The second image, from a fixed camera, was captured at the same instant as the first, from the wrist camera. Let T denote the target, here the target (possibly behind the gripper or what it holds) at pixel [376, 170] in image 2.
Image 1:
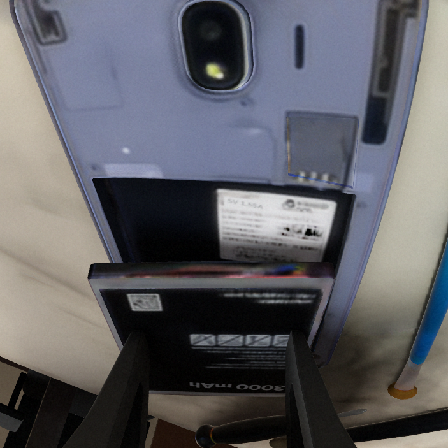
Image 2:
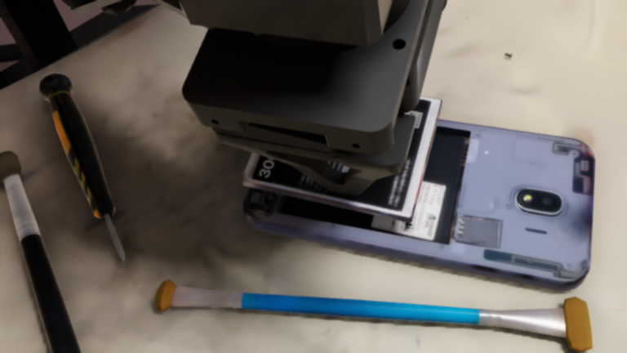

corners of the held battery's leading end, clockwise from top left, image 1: (89, 262), (333, 261), (291, 385), (140, 383)
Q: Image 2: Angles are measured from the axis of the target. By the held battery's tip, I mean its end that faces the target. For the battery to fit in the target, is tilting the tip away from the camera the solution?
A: No
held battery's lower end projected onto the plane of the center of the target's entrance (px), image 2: (345, 160)
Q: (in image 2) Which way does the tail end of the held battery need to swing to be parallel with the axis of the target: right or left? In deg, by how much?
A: right, 2°
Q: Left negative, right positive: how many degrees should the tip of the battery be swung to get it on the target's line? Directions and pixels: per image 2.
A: -2°
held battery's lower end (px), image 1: (214, 338)
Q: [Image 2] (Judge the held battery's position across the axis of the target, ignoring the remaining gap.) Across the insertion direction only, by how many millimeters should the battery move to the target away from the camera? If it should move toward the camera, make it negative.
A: -7.1 mm
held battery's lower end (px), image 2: (343, 145)
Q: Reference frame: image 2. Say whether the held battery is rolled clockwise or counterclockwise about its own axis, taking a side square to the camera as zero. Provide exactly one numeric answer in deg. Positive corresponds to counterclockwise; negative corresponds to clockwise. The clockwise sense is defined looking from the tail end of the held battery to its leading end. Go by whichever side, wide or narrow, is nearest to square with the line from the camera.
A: -25
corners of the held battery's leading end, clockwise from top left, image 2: (284, 77), (442, 105), (411, 223), (242, 185)
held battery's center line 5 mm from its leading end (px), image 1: (213, 352)
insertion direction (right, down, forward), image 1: [0.25, -0.83, 0.49]
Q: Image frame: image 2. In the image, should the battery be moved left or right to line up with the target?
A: Right
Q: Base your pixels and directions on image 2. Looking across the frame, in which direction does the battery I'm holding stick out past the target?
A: To the left.
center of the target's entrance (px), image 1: (226, 280)
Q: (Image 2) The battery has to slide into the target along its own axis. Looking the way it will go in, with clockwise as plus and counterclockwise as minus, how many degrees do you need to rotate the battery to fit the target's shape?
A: -2°
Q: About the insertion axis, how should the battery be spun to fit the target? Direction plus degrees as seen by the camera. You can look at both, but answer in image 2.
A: CCW 2°
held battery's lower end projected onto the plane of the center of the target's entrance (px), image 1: (220, 308)
